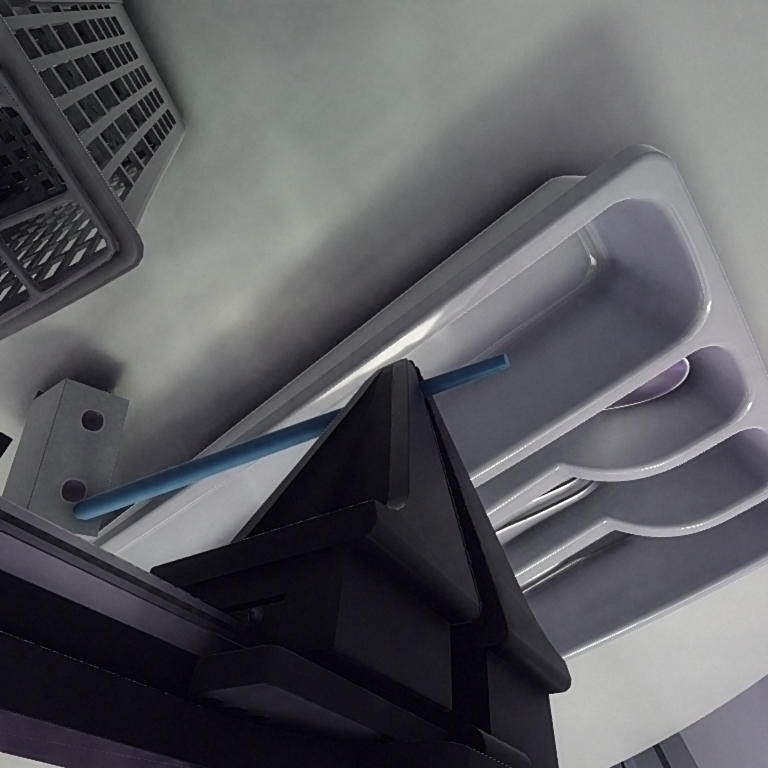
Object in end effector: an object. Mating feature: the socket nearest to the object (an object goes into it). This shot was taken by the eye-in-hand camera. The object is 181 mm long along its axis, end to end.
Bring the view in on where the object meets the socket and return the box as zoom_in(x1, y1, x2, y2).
zoom_in(40, 460, 140, 560)
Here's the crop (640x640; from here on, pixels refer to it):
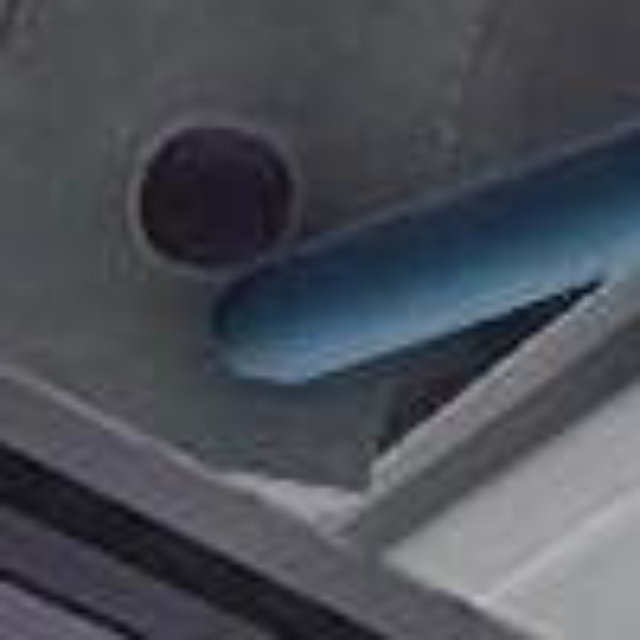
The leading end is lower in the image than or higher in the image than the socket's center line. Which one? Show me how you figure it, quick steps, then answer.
Leading end at (269, 325), socket at (216, 198)
Gap along the axis ≈ 1.9 mm
Pushed straight in, it lands at (255, 330)
Its miss has a component of 137.0 px toward the bottom of the picture
Scale that way ≈ 16.11 px/mm
Offset = 137.0 / 16.11 = 8.5 mm
Answer: lower
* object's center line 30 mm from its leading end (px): (559, 222)
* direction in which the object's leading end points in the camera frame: [-0.82, 0.31, 0.48]
